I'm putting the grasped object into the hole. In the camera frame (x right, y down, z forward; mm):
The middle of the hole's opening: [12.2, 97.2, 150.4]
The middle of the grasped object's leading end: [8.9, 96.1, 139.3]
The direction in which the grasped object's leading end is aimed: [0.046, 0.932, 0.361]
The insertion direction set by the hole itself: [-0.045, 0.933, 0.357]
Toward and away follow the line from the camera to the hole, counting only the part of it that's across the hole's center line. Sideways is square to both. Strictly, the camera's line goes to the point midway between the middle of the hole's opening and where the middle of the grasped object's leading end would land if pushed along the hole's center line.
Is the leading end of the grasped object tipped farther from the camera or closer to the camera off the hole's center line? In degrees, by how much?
1 degree farther
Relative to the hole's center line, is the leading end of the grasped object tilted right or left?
right
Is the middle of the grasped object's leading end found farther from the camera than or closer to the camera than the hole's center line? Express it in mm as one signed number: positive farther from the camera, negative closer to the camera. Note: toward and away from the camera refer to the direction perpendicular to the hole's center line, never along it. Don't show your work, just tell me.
-10
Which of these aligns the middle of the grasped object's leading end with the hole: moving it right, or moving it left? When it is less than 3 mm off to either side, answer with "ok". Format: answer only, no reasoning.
ok
